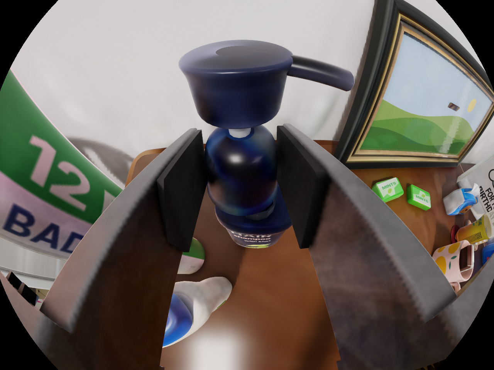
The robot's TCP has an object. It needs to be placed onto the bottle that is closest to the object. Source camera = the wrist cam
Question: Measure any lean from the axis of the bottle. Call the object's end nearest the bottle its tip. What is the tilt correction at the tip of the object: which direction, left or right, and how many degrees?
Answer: Right, 1.5°
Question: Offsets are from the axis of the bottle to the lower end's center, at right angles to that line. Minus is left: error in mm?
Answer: -9 mm
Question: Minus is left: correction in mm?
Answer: 9 mm
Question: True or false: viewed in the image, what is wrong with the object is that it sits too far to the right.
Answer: False
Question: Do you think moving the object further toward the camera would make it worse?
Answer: Yes
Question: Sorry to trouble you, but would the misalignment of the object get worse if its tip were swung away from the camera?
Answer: No
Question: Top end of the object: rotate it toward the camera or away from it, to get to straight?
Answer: Toward
